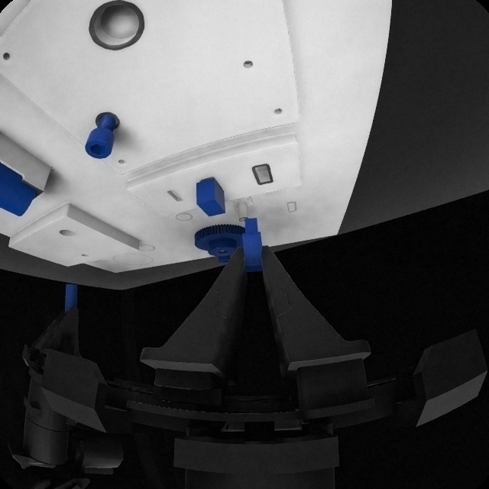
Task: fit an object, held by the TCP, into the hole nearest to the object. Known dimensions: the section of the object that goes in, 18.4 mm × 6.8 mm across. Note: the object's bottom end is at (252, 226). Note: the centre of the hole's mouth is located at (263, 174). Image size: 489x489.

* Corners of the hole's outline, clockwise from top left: (254, 167), (266, 165), (270, 181), (260, 183)
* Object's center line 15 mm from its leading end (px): (253, 249)
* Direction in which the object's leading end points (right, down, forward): [-0.03, -0.90, 0.43]
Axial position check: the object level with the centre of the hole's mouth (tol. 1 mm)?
No
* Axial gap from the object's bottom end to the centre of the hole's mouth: 35.9 mm
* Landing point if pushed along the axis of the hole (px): (245, 176)
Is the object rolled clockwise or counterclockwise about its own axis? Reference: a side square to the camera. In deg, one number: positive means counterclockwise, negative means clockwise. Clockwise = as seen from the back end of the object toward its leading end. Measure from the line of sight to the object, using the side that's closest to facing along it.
3
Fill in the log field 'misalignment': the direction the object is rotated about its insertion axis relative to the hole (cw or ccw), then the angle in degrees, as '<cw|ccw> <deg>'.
cw 8
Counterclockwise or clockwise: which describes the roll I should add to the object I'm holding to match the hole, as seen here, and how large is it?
Counterclockwise, 8°.
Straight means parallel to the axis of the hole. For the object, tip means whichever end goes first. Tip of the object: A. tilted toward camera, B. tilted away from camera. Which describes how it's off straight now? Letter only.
B
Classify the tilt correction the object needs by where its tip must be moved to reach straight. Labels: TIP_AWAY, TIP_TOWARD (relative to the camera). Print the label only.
TIP_TOWARD
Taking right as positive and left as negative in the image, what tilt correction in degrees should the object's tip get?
-3°
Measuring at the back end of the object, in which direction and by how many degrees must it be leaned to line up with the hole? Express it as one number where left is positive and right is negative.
-3°
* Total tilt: 8°
